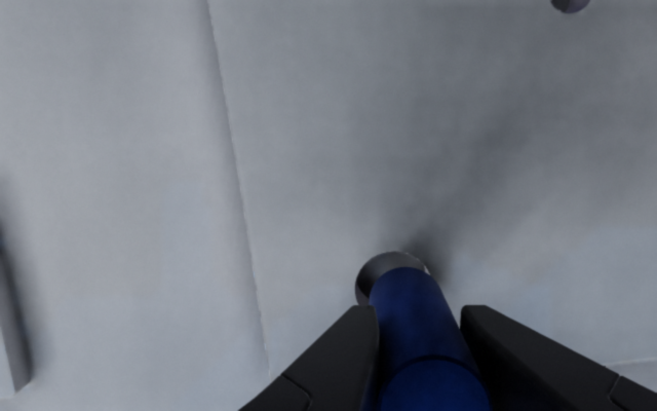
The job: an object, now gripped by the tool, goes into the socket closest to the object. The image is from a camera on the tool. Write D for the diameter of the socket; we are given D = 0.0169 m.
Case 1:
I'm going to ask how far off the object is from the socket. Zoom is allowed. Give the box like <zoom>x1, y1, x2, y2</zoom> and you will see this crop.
<zoom>290, 191, 510, 411</zoom>
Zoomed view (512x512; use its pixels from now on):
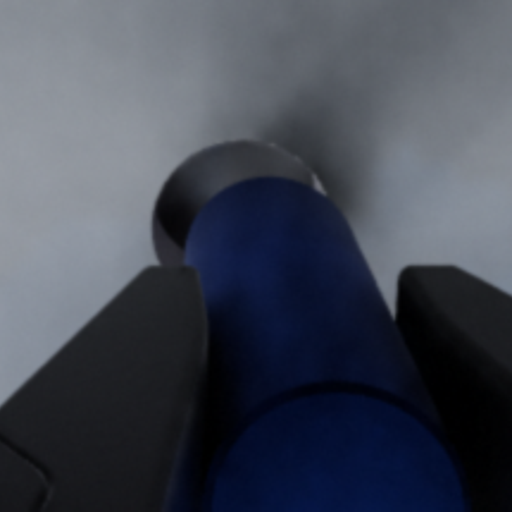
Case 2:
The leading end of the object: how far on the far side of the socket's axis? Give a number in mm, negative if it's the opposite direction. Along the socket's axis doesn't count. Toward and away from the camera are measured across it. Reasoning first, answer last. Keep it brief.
Leading end at (270, 257), socket at (241, 227)
Gap along the axis ≈ 5.7 mm
Pushed straight in, it lands at (265, 237)
Its miss has a component of 15.9 px to the far side
Scale that way ≈ 9.97 px/mm
Offset = 15.9 / 9.97 = 1.6 mm
Answer: 1.6
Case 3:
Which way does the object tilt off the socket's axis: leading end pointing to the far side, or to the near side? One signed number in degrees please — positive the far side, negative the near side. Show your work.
If it were straight, the object would be seen about 19° from end-on
It's seen about 18° from end-on
Its tail end leans 19 - 18 = 1° to the near side, so its leading end points to the far side
Answer: 1
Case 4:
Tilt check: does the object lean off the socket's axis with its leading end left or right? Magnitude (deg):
0°
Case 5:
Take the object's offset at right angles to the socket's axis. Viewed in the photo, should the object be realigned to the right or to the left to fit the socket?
Left
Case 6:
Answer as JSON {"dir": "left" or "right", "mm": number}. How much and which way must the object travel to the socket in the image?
{"dir": "left", "mm": 2.0}
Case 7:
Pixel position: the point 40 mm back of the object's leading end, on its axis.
(321, 442)
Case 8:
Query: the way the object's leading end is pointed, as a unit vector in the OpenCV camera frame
[0.04, -0.15, 0.99]
